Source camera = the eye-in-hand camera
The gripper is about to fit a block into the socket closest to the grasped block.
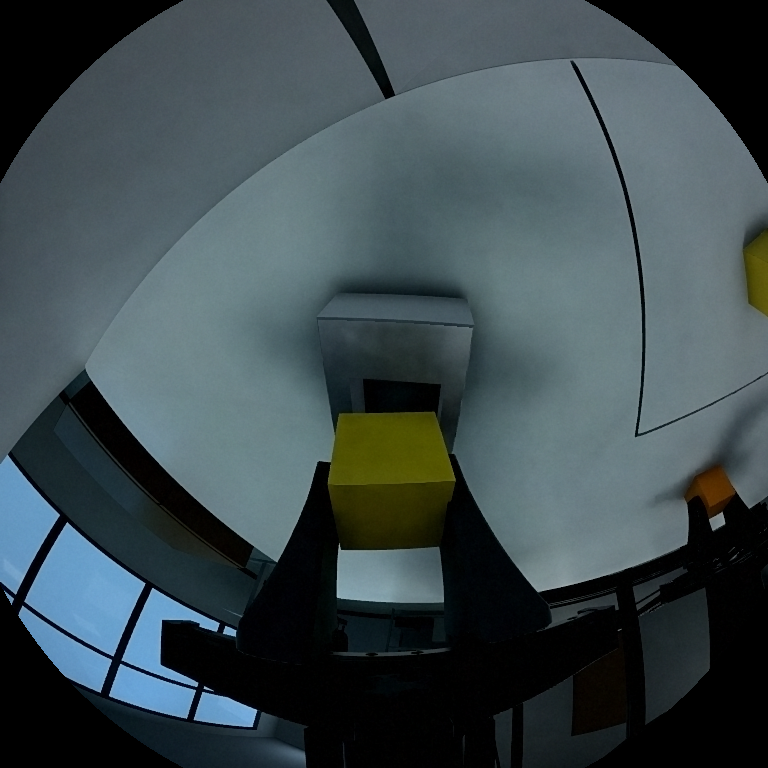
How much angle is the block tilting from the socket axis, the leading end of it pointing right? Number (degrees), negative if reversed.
-9

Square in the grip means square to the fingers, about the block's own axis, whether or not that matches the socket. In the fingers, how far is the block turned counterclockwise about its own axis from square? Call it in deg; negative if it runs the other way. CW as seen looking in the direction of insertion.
1

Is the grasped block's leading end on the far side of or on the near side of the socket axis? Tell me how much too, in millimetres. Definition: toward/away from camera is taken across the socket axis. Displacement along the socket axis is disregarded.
Far side, 8.3 mm

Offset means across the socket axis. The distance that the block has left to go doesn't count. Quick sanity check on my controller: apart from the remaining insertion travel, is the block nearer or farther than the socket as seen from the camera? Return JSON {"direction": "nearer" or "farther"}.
{"direction": "farther"}

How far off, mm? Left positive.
1.2 mm

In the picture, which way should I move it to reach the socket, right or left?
right

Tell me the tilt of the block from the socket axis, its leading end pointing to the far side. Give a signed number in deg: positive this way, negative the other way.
9

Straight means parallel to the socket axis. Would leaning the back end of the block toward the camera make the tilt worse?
Yes

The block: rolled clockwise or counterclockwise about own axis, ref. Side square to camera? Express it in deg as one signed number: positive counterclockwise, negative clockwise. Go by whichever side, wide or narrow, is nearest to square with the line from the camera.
-3

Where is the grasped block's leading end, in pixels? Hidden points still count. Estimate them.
(387, 449)

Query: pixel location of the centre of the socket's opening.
(395, 417)

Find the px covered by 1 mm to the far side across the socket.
1.6

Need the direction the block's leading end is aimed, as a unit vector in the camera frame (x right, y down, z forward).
[-0.03, -0.47, 0.88]

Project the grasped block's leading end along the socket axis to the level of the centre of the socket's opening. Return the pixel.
(391, 429)

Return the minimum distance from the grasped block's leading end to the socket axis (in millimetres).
8.4 mm
